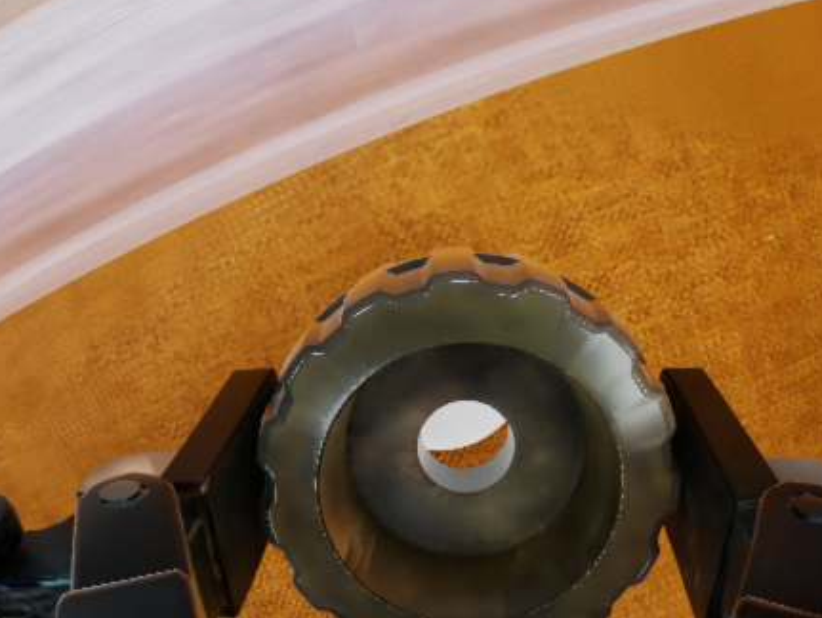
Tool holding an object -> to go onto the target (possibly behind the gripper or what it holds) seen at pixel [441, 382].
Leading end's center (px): x=464, y=425
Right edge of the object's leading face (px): x=637, y=400
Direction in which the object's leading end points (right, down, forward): [-0.05, -0.26, 0.96]
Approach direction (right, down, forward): [-0.08, -0.31, 0.95]
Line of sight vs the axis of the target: 16 deg
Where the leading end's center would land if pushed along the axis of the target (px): x=463, y=420

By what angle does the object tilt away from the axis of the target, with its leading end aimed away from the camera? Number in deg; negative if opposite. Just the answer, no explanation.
+3

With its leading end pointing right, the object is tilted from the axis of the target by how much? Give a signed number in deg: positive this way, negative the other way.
+1

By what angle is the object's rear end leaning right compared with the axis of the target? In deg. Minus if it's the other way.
-1

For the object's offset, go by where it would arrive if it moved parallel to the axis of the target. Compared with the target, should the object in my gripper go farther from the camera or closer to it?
It should go closer to the camera.
